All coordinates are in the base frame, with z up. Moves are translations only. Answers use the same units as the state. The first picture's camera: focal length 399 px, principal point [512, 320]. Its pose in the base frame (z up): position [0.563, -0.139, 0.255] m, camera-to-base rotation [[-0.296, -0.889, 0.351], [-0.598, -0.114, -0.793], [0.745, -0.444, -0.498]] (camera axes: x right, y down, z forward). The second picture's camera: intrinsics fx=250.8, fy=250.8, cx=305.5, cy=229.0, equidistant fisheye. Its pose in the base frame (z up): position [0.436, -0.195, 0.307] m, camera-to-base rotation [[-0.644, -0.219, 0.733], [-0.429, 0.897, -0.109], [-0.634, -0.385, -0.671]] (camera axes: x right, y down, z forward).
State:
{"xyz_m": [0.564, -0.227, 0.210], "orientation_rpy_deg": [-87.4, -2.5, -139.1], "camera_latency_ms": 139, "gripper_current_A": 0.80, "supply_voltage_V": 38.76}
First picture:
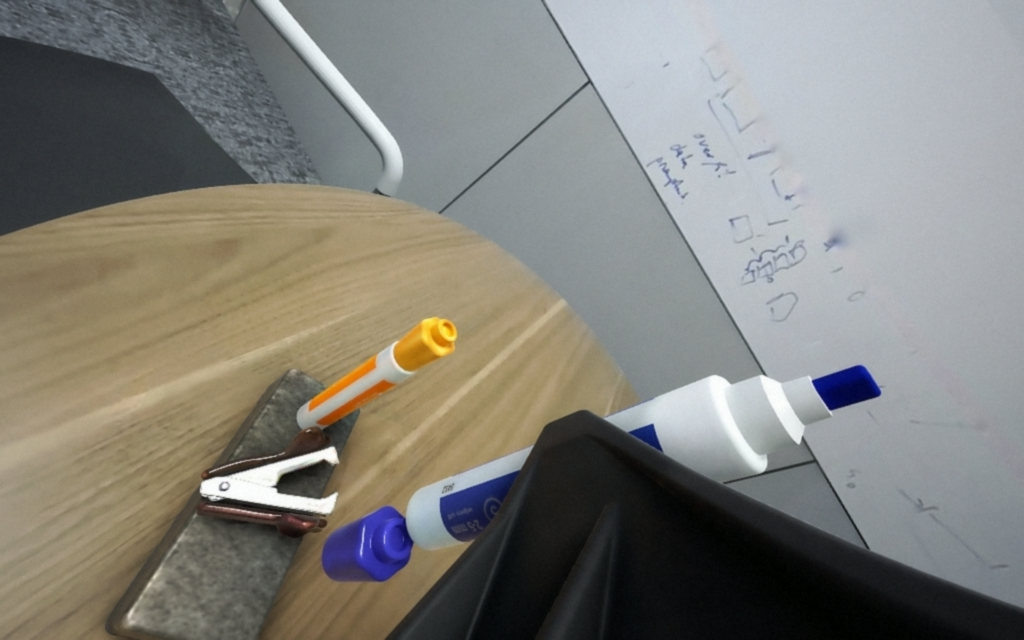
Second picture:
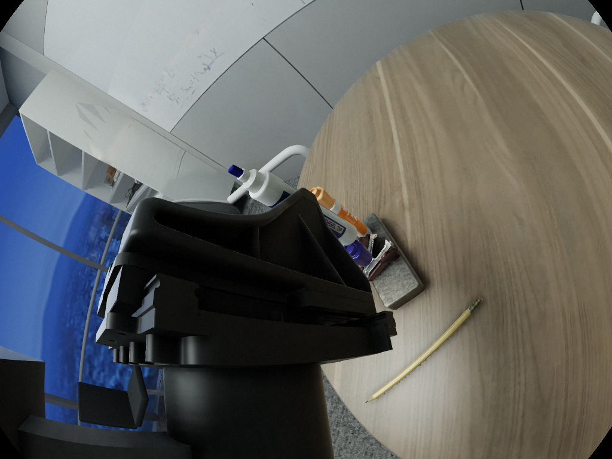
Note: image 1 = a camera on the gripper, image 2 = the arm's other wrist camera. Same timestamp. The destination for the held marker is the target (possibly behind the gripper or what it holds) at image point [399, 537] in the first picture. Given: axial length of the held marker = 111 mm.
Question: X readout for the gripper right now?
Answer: 0.564
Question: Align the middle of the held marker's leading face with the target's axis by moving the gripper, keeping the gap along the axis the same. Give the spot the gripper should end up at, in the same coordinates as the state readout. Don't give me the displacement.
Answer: [0.562, -0.218, 0.210]
